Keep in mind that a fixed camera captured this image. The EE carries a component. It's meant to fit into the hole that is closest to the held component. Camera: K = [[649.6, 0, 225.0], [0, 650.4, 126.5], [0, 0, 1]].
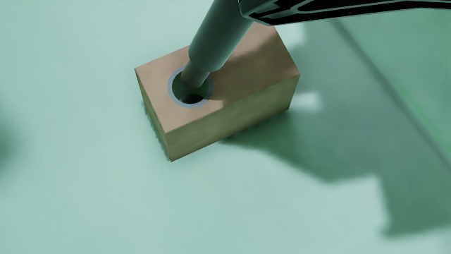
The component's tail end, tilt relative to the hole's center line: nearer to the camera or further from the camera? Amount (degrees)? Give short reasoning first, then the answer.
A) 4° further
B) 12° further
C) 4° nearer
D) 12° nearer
Lower end at [191, 78]
30 mm back along its center line: [212, 45]
If it were straight, that would be at [188, 39]
The difference has a component of 5.9 px nearer to the camera
At about 3.14 px/mm, that's 5.9 / 3.14 = 1.9 mm
Its tail end leans asin(1.9 / 30) = 4° that way, so its lower end points further from the camera
So: C
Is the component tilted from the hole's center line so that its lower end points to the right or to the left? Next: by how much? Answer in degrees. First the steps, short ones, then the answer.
Lower end at [191, 78]
30 mm back along its center line: [212, 45]
If it were straight, that would be at [188, 39]
The difference has a component of 23.3 px to the right
At about 3.44 px/mm, that's 23.3 / 3.44 = 6.8 mm
Its tail end leans asin(6.8 / 30) = 13° that way, so its lower end points to the left
So: 13° left
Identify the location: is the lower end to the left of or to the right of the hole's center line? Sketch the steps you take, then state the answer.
Lower end at [191, 78], hole at [190, 86]
Gap along the axis ≈ 3.3 mm
Pushed straight in, it lands at [191, 82]
Its miss has a component of 1.8 px to the right
Scale that way ≈ 2.95 px/mm
Offset = 1.8 / 2.95 = 0.6 mm
So: Right
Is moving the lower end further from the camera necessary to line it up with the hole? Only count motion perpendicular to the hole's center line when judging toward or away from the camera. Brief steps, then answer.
Lower end at [191, 78], hole at [190, 86]
Gap along the axis ≈ 3.3 mm
Pushed straight in, it lands at [191, 82]
Its miss has a component of 4.0 px further from the camera
Scale that way ≈ 2.75 px/mm
Offset = 4.0 / 2.75 = 1.5 mm
So: No
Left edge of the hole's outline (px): [171, 87]
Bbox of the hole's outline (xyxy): [171, 69, 208, 103]
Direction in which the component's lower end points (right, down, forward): [-0.25, 0.25, 0.93]
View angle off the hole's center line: 21°
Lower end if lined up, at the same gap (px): [190, 82]
